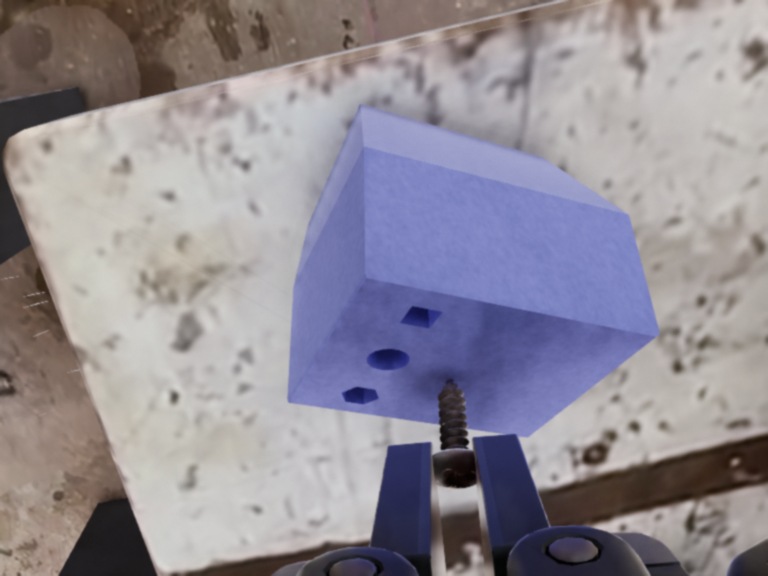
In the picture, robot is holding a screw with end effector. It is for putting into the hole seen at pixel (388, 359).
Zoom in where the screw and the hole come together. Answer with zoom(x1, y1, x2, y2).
zoom(330, 280, 610, 560)
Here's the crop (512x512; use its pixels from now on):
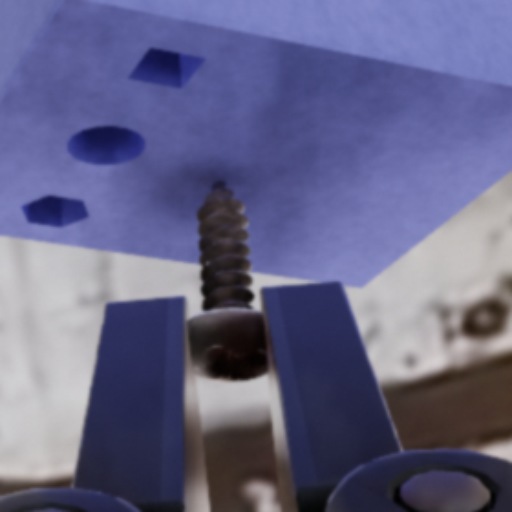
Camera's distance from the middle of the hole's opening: 11.8 cm

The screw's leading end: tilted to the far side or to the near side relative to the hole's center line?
Far side

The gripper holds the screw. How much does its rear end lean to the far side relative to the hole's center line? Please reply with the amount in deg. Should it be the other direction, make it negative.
-5
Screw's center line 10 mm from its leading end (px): (225, 288)
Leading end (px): (219, 184)

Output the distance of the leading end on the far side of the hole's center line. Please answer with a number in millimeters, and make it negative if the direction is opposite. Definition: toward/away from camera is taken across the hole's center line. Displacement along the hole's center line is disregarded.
+7.3

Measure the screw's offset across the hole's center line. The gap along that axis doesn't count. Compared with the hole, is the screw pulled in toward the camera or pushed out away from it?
Pushed out

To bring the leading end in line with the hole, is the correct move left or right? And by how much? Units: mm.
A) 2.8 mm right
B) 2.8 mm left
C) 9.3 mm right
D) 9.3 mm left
D

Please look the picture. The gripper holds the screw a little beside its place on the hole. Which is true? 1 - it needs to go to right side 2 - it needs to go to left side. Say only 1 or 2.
2
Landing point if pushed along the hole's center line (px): (218, 182)

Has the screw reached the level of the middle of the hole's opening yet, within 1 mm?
Yes
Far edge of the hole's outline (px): (108, 165)
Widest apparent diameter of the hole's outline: 79 px
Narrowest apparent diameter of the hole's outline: 39 px
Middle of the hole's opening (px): (106, 146)
